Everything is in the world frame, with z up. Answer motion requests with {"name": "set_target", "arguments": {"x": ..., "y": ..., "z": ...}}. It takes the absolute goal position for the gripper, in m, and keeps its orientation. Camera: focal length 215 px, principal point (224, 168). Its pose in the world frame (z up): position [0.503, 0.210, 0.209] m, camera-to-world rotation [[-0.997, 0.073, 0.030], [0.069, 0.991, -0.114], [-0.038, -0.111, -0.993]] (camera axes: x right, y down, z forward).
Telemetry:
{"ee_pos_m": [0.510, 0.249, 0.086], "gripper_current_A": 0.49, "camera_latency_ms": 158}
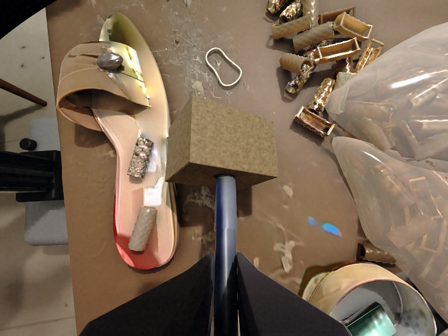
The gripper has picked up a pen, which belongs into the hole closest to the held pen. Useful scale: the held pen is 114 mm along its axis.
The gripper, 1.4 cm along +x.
{"name": "set_target", "arguments": {"x": 0.524, "y": 0.249, "z": 0.086}}
